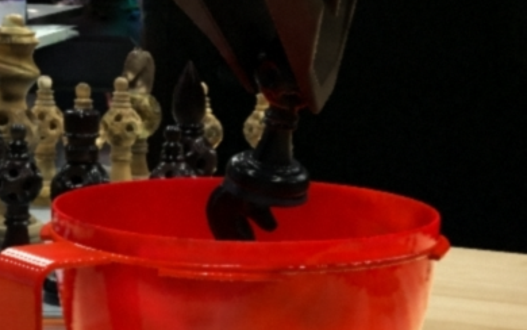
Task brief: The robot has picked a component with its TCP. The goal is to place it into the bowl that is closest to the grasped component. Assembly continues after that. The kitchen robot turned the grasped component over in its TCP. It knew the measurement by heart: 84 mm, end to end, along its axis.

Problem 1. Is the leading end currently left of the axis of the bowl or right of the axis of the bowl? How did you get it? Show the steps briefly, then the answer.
Leading end at [265, 191], bowl at [246, 207]
Gap along the axis ≈ 6.2 mm
Pushed straight in, it lands at [264, 208]
Its miss has a component of 18.0 px right
Scale that way ≈ 2.81 px/mm
Offset = 18.0 / 2.81 = 6.4 mm
=> Right
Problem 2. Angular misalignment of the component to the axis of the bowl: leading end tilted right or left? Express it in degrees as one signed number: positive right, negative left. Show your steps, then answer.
Leading end at [265, 191]
30 mm back along its center line: [281, 112]
If it were straight, that would be at [267, 107]
The difference has a component of 13.8 px right
At about 2.85 px/mm, that's 13.8 / 2.85 = 4.8 mm
Its upper end leans asin(4.8 / 30) = 9° that way, so its leading end points left
=> -9
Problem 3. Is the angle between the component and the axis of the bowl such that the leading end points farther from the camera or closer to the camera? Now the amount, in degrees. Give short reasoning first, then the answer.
If it were straight, the component would be seen about 81° from end-on
It's seen about 70° from end-on
Its upper end leans 81 - 70 = 11° closer to the camera, so its leading end points farther from the camera
=> Farther, 11°
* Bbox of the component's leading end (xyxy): [222, 174, 307, 208]
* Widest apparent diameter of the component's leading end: 87 px
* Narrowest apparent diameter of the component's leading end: 29 px
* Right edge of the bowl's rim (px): [435, 213]
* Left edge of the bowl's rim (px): [56, 201]
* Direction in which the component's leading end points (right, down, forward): [-0.20, 0.92, 0.33]
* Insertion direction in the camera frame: [-0.03, 0.99, 0.16]
